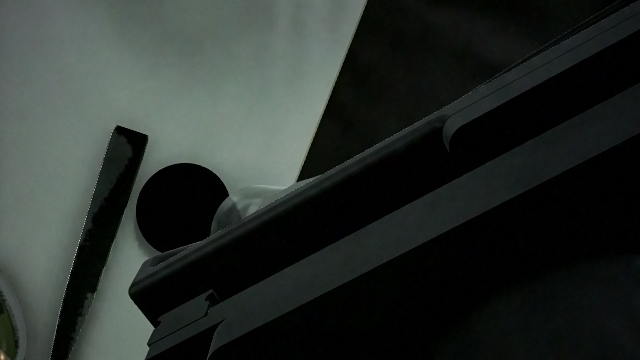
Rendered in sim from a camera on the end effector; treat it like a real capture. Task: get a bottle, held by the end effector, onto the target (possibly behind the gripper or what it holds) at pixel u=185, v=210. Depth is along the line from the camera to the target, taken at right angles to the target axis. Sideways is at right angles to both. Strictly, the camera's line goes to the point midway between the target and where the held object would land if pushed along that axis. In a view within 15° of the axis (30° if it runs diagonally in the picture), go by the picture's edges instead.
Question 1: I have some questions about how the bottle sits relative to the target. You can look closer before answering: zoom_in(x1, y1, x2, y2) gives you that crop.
zoom_in(10, 0, 370, 360)
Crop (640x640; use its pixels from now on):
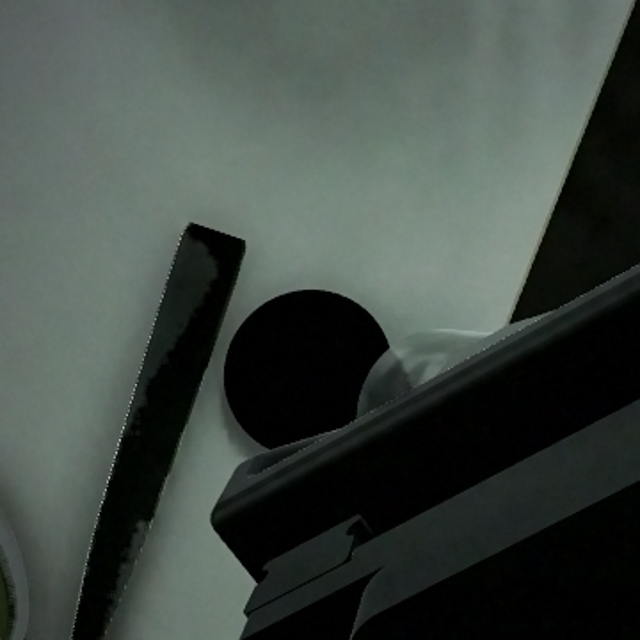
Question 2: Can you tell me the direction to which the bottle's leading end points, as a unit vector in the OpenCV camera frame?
[-0.48, -0.03, 0.88]
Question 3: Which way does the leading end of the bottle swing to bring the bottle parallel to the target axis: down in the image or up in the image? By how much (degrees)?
Up, 5°
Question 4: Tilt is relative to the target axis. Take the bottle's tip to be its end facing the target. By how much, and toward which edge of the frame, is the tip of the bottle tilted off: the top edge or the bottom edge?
5° toward the bottom edge
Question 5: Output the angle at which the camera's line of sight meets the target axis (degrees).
14°
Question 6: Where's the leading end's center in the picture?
x=439, y=415
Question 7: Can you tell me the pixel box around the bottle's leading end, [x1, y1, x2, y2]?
[356, 329, 516, 502]
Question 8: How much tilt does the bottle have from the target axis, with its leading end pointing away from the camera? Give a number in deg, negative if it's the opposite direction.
-2
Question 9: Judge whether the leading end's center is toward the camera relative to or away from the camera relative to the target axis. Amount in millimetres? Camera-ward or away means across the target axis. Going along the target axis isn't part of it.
Away, 19.5 mm
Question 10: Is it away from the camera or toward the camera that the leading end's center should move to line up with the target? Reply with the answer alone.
Toward
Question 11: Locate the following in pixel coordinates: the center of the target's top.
x=311, y=374
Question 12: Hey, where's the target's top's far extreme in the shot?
x=383, y=412
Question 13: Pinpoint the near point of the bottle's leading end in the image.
x=367, y=375
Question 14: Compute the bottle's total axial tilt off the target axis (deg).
6°
